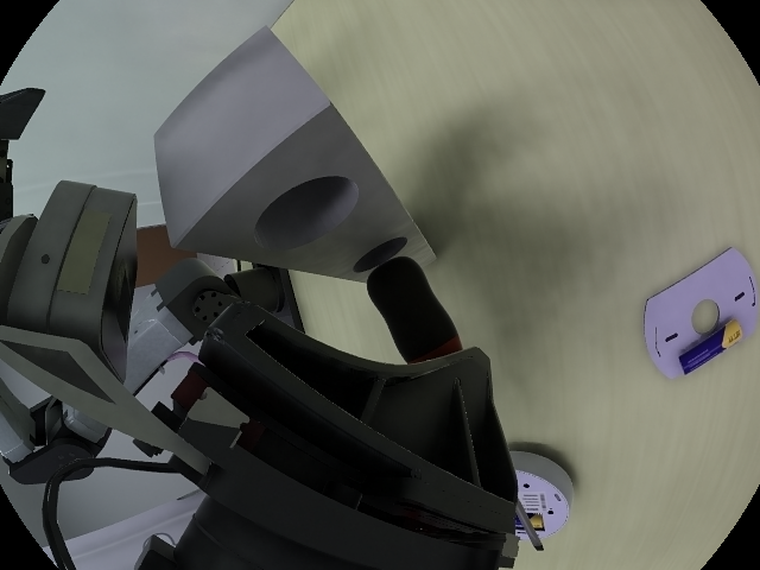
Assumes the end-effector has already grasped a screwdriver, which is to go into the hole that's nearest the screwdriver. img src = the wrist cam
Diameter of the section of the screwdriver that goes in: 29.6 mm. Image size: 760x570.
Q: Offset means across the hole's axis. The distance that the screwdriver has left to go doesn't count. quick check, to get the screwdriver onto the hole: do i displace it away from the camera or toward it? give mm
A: toward the camera, 8.4 mm
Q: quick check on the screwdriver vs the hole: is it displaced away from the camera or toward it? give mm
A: away from the camera, 8.4 mm
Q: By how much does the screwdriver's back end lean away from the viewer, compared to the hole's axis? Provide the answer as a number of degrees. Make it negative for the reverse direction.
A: 0
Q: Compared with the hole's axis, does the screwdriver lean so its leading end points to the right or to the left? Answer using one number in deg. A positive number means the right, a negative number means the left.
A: 1
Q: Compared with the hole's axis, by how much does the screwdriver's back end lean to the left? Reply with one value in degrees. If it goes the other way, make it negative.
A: 1
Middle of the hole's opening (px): (380, 255)
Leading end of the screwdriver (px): (385, 264)
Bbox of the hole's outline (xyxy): [352, 236, 407, 272]
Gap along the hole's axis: 3.1 mm
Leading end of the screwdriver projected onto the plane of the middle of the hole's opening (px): (382, 259)
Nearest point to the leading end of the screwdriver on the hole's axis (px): (383, 260)
